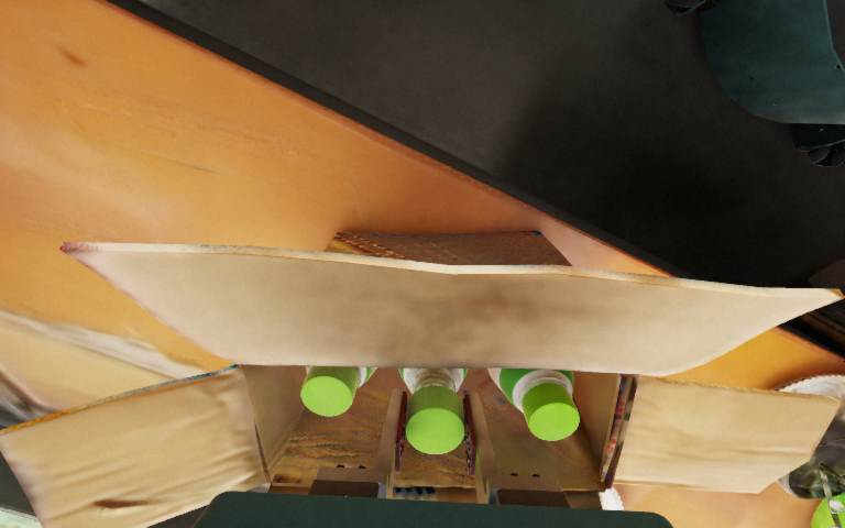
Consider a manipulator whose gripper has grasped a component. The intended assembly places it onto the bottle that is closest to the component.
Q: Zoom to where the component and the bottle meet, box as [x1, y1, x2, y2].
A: [380, 340, 500, 460]
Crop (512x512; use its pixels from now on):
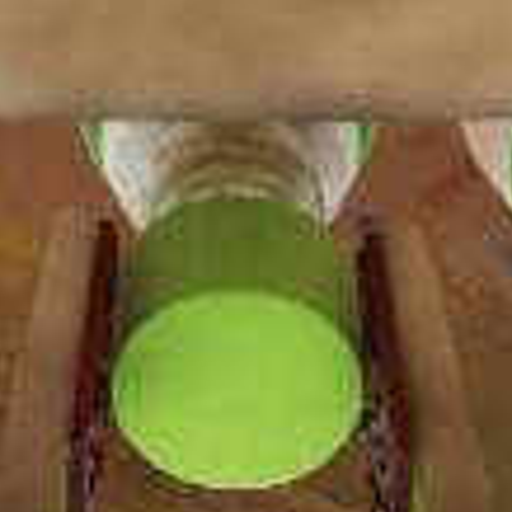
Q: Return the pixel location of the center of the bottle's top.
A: (232, 246)
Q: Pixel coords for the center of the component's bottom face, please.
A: (235, 296)
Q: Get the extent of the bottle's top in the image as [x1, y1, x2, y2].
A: [143, 176, 320, 315]
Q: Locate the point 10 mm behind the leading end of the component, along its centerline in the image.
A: (236, 354)
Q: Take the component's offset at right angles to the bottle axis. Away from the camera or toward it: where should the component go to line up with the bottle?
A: Away from it
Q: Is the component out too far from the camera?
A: No
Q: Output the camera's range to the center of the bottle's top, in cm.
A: 22.9 cm
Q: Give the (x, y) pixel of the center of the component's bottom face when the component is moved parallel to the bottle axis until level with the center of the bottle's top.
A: (233, 213)
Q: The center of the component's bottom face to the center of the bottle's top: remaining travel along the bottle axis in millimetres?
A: 15 mm
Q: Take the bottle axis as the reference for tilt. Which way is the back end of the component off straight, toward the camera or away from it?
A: Toward the camera, by 3°.
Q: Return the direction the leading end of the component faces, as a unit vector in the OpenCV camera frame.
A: [0.02, -0.33, 0.95]
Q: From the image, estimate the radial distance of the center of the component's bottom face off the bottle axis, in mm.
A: 6
